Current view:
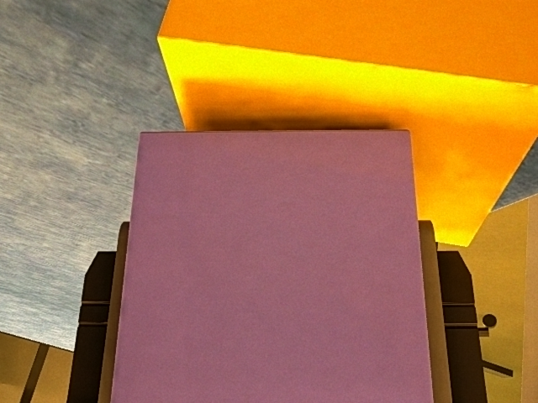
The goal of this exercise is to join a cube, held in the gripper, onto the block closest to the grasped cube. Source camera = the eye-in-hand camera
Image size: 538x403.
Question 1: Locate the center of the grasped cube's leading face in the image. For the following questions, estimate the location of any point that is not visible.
(277, 186)

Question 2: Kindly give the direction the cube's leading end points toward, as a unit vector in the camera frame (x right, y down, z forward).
[0.01, -0.92, 0.40]

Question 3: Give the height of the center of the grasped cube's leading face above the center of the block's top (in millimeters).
7 mm

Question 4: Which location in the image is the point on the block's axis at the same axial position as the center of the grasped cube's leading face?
(337, 190)

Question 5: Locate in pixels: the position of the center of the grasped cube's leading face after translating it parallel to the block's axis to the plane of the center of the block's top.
(283, 159)

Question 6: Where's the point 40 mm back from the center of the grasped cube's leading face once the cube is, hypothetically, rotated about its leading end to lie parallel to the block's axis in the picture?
(237, 368)

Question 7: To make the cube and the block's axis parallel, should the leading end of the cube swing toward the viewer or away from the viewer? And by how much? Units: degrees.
Away, 1 deg

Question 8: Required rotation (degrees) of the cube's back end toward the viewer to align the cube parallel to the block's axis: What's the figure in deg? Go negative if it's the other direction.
1

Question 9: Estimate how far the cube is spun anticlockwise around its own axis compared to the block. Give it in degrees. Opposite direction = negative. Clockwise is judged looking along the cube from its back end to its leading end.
-1

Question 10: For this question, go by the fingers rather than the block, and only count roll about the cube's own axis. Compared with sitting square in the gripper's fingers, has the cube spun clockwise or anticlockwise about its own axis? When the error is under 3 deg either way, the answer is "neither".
neither

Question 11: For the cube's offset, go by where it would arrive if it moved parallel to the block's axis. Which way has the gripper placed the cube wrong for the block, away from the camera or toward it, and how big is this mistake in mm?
Away from the camera, 4 mm.

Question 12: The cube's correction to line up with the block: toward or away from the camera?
Toward

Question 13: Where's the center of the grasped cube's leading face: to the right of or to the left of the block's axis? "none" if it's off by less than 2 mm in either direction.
Left

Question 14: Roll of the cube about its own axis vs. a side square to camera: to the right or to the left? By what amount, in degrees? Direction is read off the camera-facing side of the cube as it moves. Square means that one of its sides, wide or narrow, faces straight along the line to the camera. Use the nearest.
Left, 2 deg

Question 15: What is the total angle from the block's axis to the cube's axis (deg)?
11 deg
